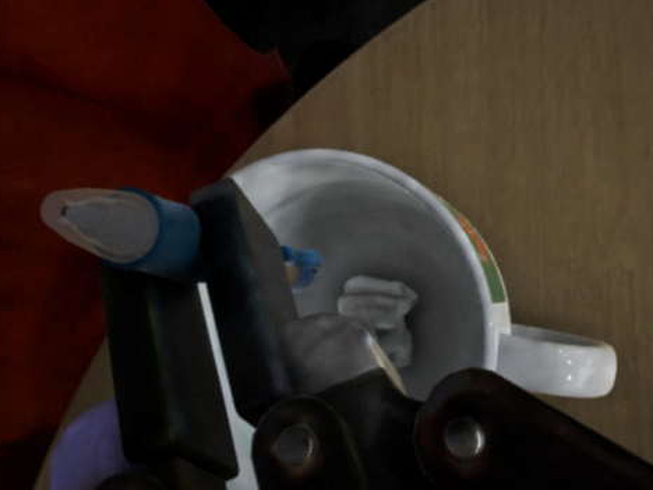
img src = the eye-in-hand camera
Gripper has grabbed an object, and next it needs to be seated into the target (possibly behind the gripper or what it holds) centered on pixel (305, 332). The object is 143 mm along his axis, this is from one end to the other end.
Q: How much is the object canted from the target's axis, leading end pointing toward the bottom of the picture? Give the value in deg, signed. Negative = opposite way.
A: 1

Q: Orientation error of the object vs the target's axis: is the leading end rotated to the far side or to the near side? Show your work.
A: If it were straight, the object would be seen about 22° from end-on
It's seen about 11° from end-on
Its rear end leans 22 - 11 = 11° to the near side, so its leading end points to the far side
Answer: far side

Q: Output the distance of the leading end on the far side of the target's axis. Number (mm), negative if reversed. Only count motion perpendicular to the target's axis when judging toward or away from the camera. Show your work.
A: Leading end at [308, 277], target at [305, 332]
Gap along the axis ≈ 23.0 mm
Pushed straight in, it lands at [334, 279]
Its miss has a component of 30.8 px to the near side
Scale that way ≈ 2.93 px/mm
Offset = 30.8 / 2.93 = 10.5 mm
Answer: -10.5
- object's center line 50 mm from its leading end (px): [267, 267]
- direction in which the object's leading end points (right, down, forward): [0.13, 0.12, 0.98]
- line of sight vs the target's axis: 22 degrees
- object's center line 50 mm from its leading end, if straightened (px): [227, 273]
